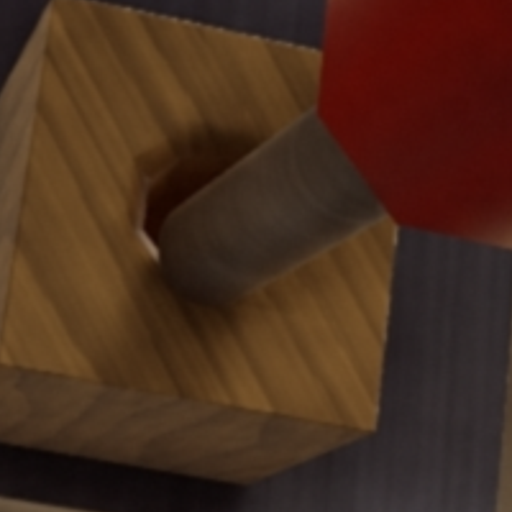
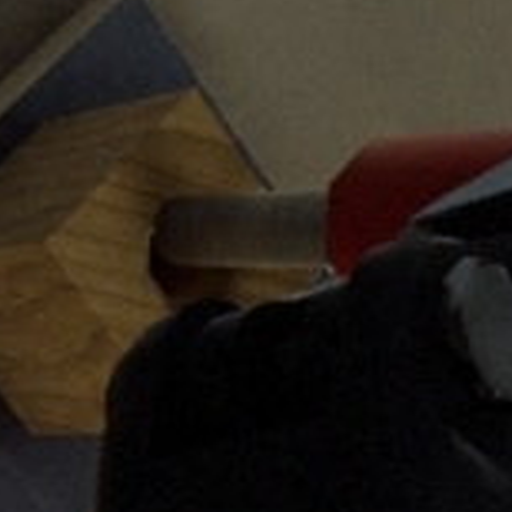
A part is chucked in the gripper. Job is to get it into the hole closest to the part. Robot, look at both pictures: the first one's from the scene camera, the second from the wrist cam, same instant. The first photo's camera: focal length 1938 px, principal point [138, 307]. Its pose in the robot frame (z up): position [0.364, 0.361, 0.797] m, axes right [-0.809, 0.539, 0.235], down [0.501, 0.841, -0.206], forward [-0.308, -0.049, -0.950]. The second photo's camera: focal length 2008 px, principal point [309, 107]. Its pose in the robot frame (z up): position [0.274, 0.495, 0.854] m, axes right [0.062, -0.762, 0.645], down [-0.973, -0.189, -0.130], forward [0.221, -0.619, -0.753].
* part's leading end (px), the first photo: [207, 254]
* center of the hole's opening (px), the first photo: [214, 211]
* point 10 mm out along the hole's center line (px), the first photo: [252, 176]
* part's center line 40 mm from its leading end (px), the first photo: [458, 92]
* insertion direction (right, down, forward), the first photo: [-0.23, 0.21, 0.95]
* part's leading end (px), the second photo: [180, 230]
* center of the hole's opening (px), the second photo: [190, 256]
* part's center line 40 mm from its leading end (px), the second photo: [388, 227]
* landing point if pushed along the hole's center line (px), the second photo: [175, 230]
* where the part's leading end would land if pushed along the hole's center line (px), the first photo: [203, 257]
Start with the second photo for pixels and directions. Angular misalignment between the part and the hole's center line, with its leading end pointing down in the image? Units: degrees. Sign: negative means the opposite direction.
-4
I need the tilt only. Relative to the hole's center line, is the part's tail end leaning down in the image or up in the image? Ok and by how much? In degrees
down, 4°
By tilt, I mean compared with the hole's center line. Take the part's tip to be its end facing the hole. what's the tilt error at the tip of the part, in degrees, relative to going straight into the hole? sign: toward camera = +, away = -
-4°
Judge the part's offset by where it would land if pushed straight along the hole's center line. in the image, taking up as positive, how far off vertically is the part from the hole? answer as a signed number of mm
+3 mm
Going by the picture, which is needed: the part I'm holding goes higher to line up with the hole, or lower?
lower
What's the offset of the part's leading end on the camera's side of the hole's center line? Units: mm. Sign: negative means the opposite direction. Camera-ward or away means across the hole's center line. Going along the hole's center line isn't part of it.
+2
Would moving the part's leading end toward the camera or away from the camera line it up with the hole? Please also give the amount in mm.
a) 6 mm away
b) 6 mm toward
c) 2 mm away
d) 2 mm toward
c
